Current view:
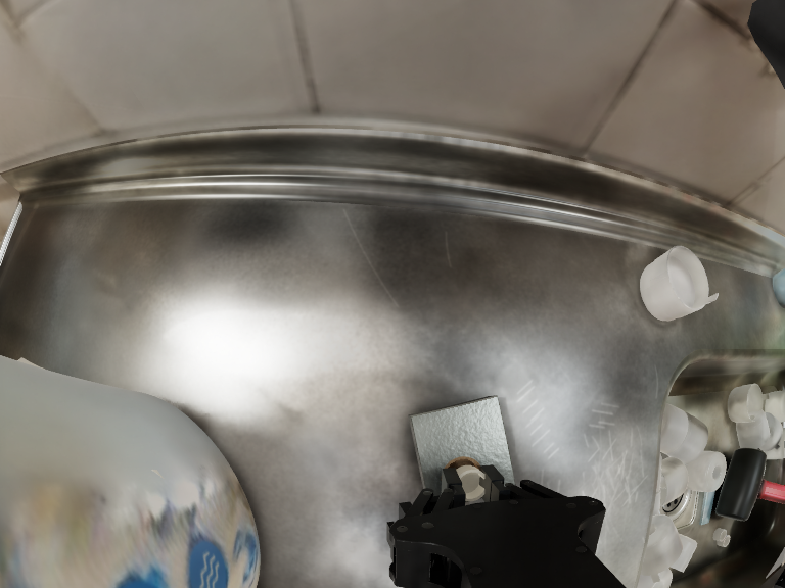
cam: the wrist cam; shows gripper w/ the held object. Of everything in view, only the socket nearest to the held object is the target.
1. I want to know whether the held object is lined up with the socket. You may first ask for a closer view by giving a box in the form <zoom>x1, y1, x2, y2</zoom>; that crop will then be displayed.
<zoom>410, 410, 520, 520</zoom>
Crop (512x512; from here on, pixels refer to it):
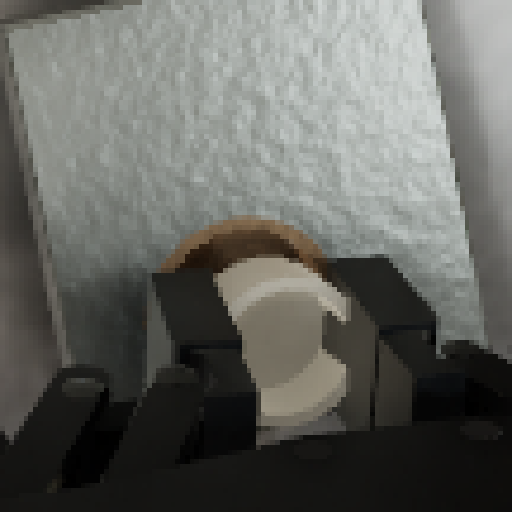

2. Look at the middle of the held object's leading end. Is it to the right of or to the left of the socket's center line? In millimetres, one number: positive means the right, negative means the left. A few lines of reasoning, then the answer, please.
Leading end at (260, 326), socket at (243, 312)
Gap along the axis ≈ 1.2 mm
Pushed straight in, it lands at (258, 324)
Its miss has a component of 14.5 px to the right
Scale that way ≈ 7.84 px/mm
Offset = 14.5 / 7.84 = 1.8 mm
Answer: +1.8

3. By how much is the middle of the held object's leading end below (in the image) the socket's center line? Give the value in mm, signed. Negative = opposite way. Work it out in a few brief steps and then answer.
Leading end at (260, 326), socket at (243, 312)
Gap along the axis ≈ 1.2 mm
Pushed straight in, it lands at (258, 324)
Its miss has a component of 13.3 px toward the bottom of the picture
Scale that way ≈ 7.58 px/mm
Offset = 13.3 / 7.58 = 1.8 mm
Answer: +1.8
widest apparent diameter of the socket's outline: 172 px
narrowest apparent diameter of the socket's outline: 156 px
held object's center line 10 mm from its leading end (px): (279, 345)
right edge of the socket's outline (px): (327, 305)
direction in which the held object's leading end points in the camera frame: [-0.02, 0.30, 0.95]
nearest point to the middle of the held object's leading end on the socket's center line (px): (245, 314)
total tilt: 1 degree
